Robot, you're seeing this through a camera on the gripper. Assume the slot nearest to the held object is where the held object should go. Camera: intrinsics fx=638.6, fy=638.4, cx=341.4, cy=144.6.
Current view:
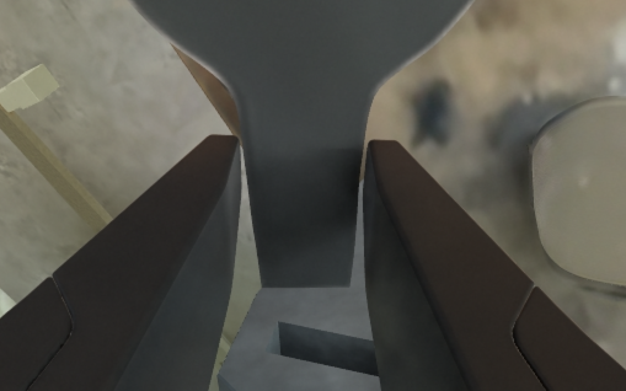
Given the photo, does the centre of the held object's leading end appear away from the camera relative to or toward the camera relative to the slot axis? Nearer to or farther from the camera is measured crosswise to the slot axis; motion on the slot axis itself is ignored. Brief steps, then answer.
Leading end at (306, 285), slot at (327, 348)
Gap along the axis ≈ 18.2 mm
Pushed straight in, it lands at (309, 357)
Its miss has a component of 8.5 px toward the camera
Scale that way ≈ 4.64 px/mm
Offset = 8.5 / 4.64 = 1.8 mm
Final answer: toward

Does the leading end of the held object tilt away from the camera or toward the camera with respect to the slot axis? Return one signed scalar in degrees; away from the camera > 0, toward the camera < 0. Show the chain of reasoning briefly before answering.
If it were straight, the held object would be seen about 44° from end-on
It's seen about 43° from end-on
Its back end leans 44 - 43 = 1° toward the camera, so its leading end points away from the camera
Final answer: 1

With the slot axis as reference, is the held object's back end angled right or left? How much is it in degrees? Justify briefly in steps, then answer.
Leading end at (306, 285)
30 mm back along its center line: (302, 130)
If it were straight, that would be at (298, 128)
The difference has a component of 3.4 px right
At about 7.43 px/mm, that's 3.4 / 7.43 = 0.5 mm
Its back end leans asin(0.5 / 30) = 1° that way, so its leading end points left
Final answer: 1° right

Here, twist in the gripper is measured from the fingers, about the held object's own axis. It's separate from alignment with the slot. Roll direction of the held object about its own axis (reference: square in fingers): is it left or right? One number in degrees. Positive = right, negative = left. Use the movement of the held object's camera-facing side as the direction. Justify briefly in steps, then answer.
Across its leading end, its midline runs from (261, 285) to (350, 284)
Square in the fingers, that would run from (261, 285) to (350, 284)
So it's rolled about 0°
Final answer: 0

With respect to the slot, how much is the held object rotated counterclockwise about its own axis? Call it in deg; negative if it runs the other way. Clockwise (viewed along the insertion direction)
16

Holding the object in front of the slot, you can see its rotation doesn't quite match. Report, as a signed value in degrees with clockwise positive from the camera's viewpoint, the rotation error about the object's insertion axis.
-16 degrees
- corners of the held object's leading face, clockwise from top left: (261, 282), (350, 282), (350, 287), (261, 288)
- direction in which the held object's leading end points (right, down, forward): [-0.02, 0.82, 0.57]
